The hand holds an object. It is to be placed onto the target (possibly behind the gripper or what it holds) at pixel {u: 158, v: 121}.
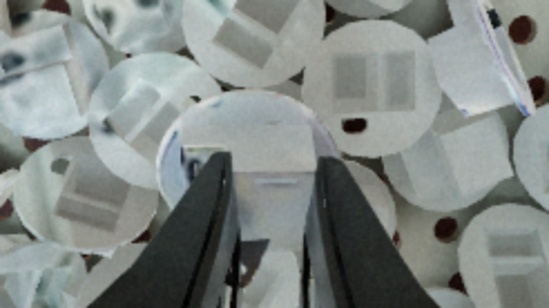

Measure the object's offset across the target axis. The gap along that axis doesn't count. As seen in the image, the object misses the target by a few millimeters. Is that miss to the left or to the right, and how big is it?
To the right, 19.9 mm
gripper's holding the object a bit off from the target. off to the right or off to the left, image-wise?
to the right
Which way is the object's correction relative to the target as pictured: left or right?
Left
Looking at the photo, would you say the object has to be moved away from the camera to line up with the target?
Yes
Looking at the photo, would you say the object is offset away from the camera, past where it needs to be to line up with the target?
No
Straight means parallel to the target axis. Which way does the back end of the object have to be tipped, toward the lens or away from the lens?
Toward the lens
